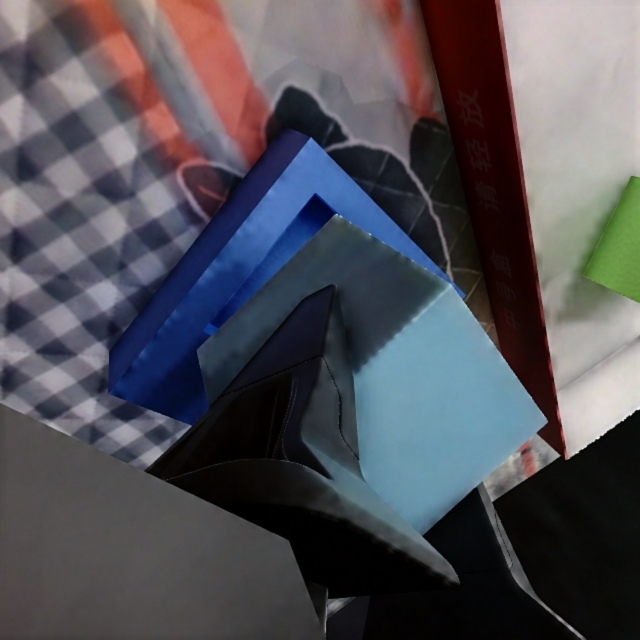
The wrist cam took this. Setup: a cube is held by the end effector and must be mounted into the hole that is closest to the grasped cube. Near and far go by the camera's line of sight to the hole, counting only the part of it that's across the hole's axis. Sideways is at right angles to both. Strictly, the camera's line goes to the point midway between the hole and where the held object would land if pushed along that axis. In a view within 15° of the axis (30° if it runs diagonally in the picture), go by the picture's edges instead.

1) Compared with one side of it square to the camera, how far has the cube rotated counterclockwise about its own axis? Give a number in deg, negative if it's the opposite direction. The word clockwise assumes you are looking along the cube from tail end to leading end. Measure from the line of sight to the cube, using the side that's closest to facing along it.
8
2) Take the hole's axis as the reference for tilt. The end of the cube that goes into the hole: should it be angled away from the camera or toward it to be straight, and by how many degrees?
Toward the camera, 4°
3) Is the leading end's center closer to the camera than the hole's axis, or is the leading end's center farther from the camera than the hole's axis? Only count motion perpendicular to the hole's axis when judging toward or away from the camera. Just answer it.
Closer
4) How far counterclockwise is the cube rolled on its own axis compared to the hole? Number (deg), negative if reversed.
-7
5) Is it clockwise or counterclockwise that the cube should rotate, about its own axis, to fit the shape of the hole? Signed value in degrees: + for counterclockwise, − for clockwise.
7
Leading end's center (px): [322, 336]
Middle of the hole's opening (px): [317, 306]
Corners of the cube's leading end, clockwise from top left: [195, 349], [335, 212], [428, 325], [312, 433]
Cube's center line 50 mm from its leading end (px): [392, 428]
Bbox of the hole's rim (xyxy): [202, 192, 415, 393]
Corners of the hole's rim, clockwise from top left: [315, 192], [415, 284], [318, 393], [202, 331]
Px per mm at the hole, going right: 2.5
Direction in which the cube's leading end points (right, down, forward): [-0.34, -0.43, 0.84]
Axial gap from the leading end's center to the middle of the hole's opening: 24.9 mm
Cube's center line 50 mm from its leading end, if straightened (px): [395, 436]
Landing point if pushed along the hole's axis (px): [299, 303]
